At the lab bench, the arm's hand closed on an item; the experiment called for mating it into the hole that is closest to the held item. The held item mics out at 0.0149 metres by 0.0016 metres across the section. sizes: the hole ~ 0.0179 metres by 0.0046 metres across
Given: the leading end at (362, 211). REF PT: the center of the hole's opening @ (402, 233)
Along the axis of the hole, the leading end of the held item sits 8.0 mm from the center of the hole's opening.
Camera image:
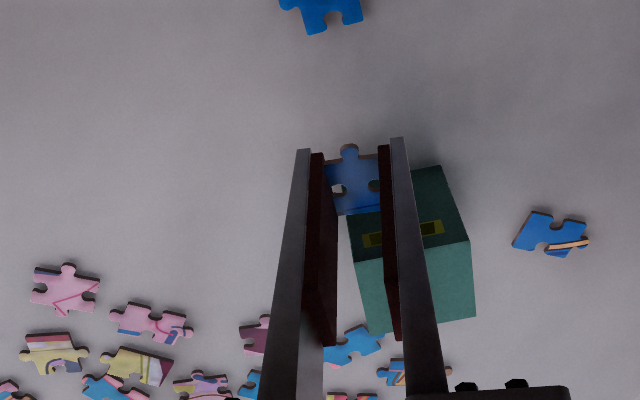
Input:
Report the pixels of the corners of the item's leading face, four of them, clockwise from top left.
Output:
(335, 212), (390, 205), (390, 209), (335, 216)
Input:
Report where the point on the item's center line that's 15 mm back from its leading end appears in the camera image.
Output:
(354, 173)
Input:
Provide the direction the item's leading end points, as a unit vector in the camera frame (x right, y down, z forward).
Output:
[0.19, 0.64, 0.75]
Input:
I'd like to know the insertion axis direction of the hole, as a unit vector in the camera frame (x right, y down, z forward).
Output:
[0.19, 0.78, 0.60]
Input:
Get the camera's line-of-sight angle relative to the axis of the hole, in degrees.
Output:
49 deg
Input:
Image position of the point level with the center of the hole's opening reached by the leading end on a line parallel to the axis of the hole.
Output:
(367, 233)
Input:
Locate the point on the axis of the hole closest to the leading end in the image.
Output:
(399, 210)
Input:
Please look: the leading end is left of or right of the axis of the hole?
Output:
left
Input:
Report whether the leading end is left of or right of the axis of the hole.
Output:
left
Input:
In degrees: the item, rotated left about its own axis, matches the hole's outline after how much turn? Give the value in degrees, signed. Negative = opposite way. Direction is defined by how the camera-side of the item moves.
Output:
-6
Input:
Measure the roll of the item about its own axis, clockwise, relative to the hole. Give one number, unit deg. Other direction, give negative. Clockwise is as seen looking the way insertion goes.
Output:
6
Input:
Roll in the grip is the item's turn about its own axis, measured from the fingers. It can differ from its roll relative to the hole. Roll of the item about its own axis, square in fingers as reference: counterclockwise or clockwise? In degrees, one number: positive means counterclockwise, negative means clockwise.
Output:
2
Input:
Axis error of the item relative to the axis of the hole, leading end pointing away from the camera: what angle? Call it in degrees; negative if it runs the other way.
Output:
11
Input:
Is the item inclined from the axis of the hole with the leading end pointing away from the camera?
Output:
yes
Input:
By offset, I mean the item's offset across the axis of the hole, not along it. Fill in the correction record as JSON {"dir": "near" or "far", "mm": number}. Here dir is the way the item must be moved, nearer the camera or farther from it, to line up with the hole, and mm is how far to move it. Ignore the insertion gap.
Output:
{"dir": "near", "mm": 2.6}
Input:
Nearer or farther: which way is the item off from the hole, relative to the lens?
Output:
Farther
